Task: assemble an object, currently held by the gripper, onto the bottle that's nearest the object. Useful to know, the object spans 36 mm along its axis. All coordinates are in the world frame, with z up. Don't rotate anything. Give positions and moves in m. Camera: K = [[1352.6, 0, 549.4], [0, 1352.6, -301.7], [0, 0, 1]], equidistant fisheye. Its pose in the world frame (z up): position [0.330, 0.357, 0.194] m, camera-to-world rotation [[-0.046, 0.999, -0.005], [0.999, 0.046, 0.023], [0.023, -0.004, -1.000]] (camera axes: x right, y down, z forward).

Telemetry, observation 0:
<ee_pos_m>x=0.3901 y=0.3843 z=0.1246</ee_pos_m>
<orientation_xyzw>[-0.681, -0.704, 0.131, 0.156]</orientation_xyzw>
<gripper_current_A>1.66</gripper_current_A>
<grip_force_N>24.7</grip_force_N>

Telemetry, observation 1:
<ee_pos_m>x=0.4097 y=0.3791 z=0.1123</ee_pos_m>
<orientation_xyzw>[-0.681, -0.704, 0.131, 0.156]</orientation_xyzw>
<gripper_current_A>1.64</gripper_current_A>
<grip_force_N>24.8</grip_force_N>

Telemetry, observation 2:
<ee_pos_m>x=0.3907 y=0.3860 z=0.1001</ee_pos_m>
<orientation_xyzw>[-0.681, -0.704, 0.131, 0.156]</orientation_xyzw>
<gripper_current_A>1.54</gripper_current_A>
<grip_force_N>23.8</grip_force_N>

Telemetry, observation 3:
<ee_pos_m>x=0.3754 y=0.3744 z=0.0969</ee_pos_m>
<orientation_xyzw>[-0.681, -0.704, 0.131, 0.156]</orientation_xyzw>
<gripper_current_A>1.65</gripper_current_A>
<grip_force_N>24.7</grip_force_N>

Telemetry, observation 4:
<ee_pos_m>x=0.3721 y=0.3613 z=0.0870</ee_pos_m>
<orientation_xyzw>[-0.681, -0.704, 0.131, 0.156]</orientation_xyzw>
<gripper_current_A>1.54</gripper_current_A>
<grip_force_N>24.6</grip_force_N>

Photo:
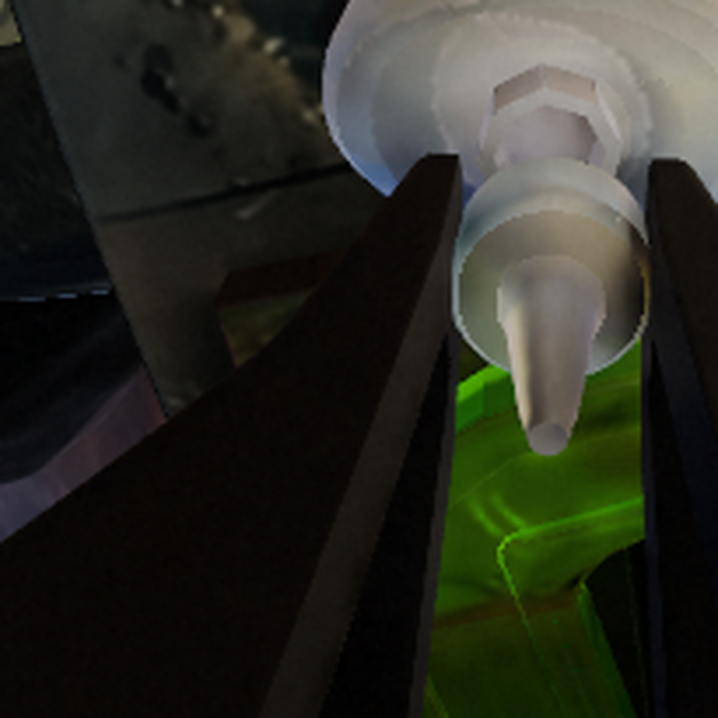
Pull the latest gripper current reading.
1.54 A
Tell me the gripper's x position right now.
0.3721
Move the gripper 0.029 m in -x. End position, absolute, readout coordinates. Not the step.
x=0.3431 y=0.3613 z=0.0870
